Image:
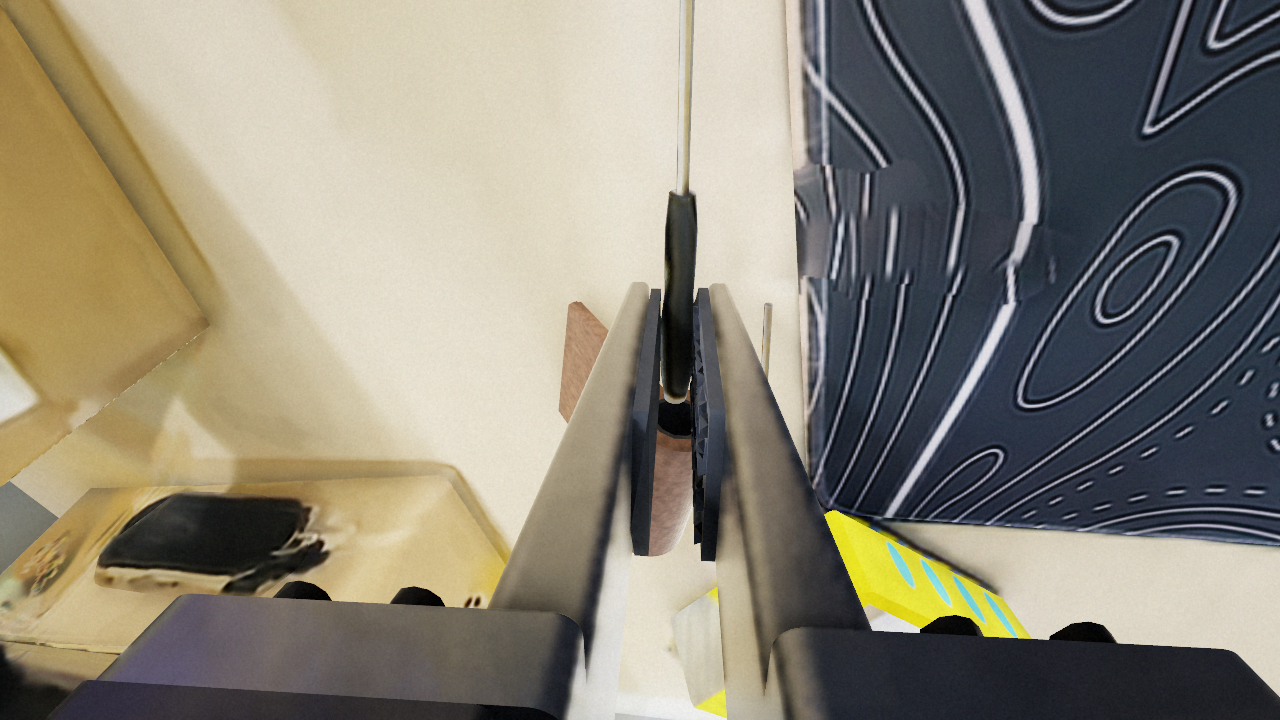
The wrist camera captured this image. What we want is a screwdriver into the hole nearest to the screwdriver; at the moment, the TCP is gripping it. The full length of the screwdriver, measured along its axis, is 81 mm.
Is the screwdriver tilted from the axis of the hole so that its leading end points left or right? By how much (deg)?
right, 10 degrees
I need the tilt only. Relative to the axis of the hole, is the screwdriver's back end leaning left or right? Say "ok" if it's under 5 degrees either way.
left
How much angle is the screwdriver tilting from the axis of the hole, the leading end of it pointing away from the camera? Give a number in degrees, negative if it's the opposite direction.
-1
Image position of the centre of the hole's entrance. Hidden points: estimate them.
(678,417)
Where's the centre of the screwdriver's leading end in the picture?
(675,396)
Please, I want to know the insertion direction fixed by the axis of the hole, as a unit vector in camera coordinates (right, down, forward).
[-0.16, 0.75, 0.65]
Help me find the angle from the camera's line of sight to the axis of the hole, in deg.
45 degrees
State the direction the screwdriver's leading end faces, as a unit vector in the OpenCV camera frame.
[0.01, 0.79, 0.61]
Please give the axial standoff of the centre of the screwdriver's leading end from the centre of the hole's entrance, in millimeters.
6 mm
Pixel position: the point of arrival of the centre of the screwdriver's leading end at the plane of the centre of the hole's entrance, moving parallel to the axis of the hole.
(669,415)
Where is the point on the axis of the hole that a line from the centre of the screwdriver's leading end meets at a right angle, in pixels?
(683,398)
